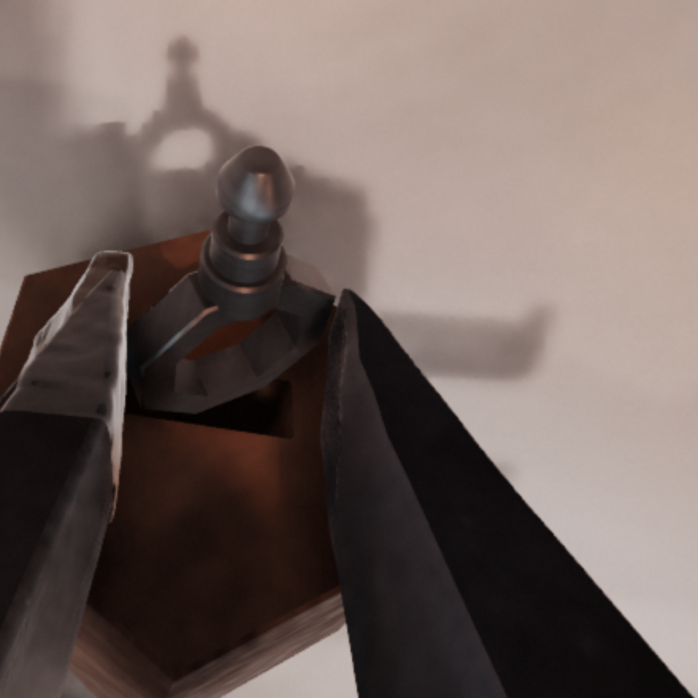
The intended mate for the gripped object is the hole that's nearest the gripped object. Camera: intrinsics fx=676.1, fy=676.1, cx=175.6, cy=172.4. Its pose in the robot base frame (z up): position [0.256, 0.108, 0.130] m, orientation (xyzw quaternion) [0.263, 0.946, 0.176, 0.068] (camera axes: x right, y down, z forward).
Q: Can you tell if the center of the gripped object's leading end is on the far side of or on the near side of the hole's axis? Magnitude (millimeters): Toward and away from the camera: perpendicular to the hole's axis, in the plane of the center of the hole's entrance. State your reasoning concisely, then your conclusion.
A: Leading end at (221, 383), hole at (196, 394)
Gap along the axis ≈ 7.5 mm
Pushed straight in, it lands at (210, 417)
Its miss has a component of 16.4 px to the near side
Scale that way ≈ 7.31 px/mm
Offset = 16.4 / 7.31 = 2.2 mm
Answer: near side, 2.2 mm
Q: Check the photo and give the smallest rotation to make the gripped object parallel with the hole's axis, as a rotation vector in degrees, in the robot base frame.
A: [3, -5, -5]
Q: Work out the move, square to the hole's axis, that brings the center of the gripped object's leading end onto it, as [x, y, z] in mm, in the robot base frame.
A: [0.9, -2.0, -2.6]
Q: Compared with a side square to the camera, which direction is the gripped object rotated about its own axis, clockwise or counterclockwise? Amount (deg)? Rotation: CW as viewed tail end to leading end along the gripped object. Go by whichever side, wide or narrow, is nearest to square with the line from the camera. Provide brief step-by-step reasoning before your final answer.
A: Across its leading end, its midline runs from (174, 401) to (267, 366)
Square to the camera, that would run from (171, 373) to (273, 394)
So it's rolled about 34° counterclockwise
Answer: counterclockwise, 34°
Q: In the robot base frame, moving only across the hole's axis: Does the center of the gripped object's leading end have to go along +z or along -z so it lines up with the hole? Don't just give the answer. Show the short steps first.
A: Move right ≈ -2.5 mm, along [-0.70, 0.69, 0.20]
Move to the far side ≈ 2.2 mm, along [-0.37, -0.11, -0.92]
z: -2.5 × 0.2 + 2.2 × -0.92 = -2.5 mm
Answer: -z
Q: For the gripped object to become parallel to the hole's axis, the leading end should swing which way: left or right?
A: left
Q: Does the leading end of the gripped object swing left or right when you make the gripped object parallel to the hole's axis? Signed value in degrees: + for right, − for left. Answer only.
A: -4
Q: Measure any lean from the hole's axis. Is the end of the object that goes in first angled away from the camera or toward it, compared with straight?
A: away
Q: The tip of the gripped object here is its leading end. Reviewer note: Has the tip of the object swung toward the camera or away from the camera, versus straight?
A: The tip has swung 7° away from the camera.
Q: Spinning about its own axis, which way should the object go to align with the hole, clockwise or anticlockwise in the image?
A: It should go clockwise.
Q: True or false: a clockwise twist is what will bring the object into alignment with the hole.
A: True
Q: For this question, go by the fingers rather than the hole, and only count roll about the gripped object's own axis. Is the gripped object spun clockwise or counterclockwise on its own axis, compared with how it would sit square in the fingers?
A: counterclockwise
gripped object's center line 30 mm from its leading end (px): (250, 214)
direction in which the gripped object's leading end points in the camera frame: [-0.03, 0.69, 0.72]
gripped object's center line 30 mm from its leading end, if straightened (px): (285, 193)
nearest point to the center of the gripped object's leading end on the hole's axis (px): (205, 360)
